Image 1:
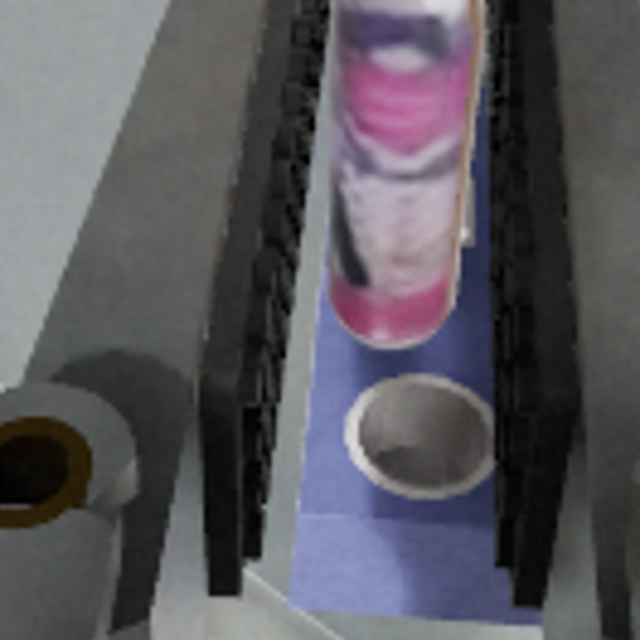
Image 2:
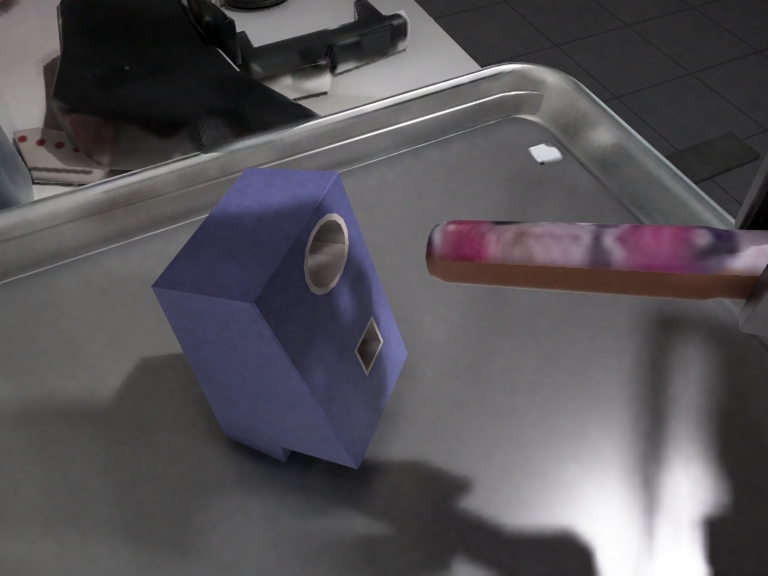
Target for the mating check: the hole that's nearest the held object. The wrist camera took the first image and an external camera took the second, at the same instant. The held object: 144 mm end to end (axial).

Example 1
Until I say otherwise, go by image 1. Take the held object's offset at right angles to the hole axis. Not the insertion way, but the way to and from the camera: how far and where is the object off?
1.7 mm too far from the camera

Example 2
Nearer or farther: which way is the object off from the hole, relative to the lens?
Farther

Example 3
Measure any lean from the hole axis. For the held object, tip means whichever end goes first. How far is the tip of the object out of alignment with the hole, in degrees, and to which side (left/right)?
3.2 degrees, right

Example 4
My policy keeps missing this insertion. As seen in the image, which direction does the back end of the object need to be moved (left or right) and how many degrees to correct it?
Right, 3.2 degrees

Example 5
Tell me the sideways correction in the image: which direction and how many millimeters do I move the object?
Right, 7.5 mm

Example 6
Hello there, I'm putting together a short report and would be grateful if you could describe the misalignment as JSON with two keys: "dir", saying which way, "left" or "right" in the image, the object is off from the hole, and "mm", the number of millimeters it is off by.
{"dir": "left", "mm": 7.5}
